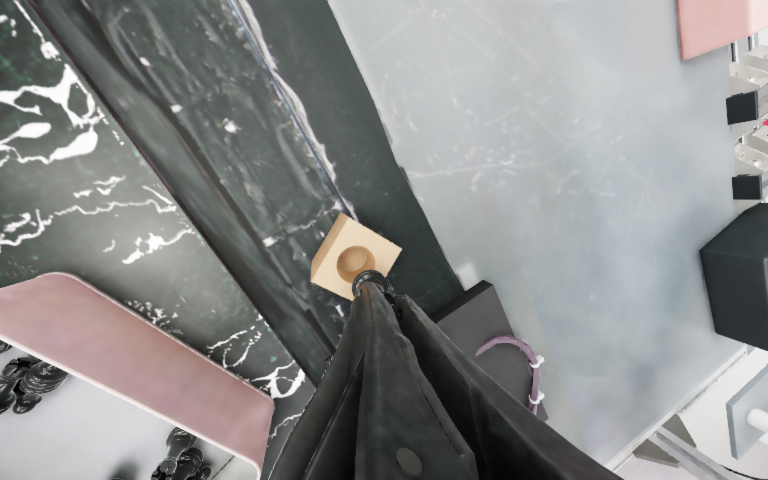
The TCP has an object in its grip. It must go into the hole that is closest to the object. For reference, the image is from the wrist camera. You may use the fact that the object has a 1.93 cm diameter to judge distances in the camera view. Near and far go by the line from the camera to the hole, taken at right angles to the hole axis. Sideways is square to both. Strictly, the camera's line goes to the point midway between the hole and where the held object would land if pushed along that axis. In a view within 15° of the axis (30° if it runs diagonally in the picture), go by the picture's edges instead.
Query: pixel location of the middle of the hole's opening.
(356, 264)
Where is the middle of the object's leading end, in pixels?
(369, 286)
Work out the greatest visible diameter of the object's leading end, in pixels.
36 px
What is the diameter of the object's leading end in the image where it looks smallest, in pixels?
32 px
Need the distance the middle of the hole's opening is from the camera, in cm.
15.0 cm
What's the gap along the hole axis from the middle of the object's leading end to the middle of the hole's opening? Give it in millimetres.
17.7 mm
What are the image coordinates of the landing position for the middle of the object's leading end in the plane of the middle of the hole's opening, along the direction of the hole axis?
(363, 276)
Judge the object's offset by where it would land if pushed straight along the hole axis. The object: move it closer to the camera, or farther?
Closer
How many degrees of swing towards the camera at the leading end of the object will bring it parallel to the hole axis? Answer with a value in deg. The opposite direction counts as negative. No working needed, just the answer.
-1
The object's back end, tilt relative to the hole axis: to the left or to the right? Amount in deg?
0°
